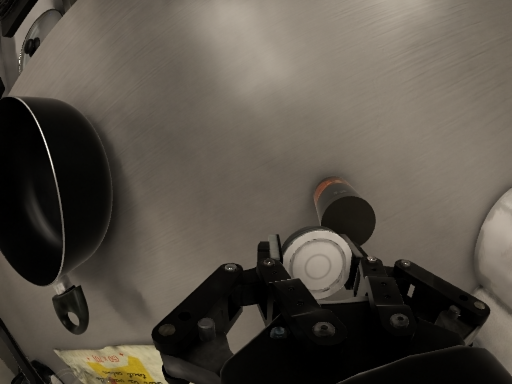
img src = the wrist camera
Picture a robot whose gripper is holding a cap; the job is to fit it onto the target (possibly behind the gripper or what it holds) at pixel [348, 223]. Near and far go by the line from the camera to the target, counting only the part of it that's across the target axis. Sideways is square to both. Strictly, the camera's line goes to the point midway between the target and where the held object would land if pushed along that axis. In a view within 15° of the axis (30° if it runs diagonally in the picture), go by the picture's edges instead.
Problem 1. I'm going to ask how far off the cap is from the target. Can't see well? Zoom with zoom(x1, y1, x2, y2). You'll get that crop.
zoom(200, 120, 410, 330)
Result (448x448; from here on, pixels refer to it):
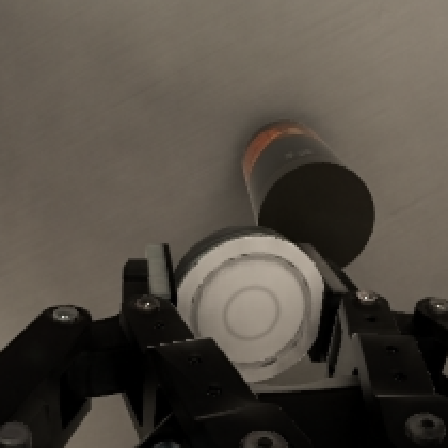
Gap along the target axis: 35.8 mm
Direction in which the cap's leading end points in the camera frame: [-0.01, -0.09, 1.00]
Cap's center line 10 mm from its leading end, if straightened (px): [242, 314]
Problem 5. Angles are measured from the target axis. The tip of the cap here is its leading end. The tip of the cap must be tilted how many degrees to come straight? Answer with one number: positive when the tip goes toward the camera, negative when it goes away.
+4°
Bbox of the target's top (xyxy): [258, 162, 374, 276]
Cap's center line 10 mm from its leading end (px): [249, 309]
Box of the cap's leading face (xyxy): [167, 225, 310, 362]
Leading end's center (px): [240, 296]
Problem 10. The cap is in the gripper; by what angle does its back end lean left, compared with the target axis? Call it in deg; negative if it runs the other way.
-12
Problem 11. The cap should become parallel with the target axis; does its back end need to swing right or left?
Left
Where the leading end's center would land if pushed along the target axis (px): [235, 247]
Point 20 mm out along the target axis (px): [329, 244]
